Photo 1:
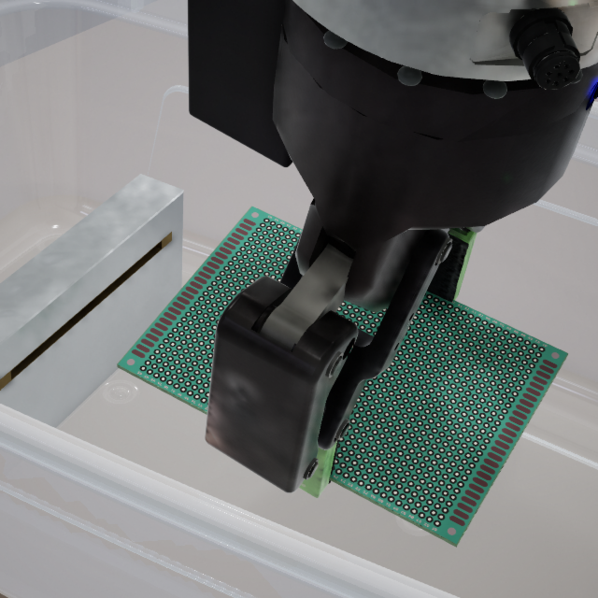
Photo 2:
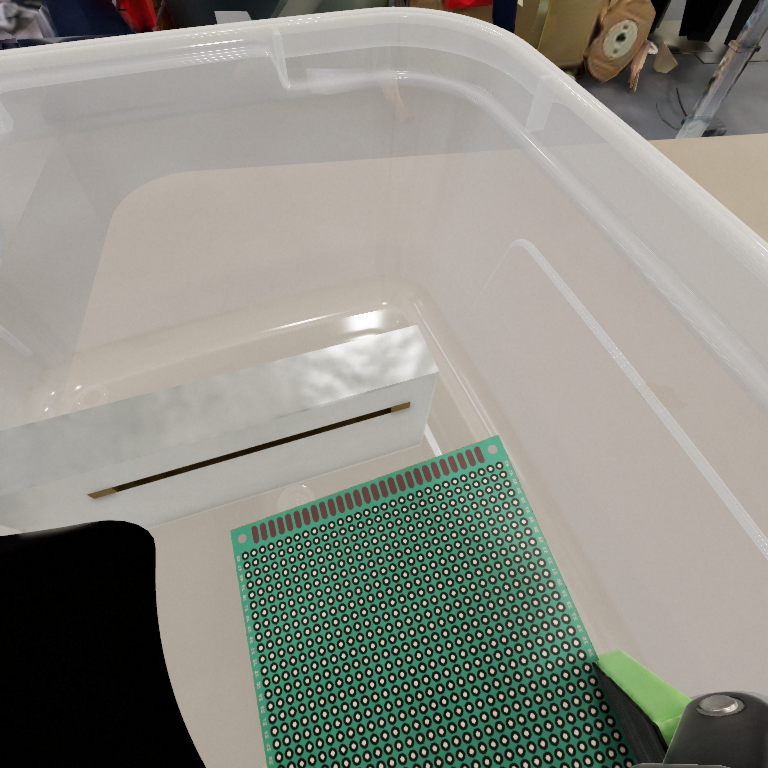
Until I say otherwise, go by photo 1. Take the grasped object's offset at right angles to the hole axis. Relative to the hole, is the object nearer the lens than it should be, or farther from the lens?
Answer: Farther

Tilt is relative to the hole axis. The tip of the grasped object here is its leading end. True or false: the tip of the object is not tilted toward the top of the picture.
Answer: False

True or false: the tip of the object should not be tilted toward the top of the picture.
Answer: True

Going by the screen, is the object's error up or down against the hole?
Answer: The error is up on the screen.

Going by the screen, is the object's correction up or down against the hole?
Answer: The correction is down on the screen.

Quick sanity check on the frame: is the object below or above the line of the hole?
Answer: Above

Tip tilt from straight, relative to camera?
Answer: 3° toward the camera.

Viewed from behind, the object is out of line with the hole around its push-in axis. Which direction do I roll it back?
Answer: Clockwise

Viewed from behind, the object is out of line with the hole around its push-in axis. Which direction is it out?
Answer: Counterclockwise
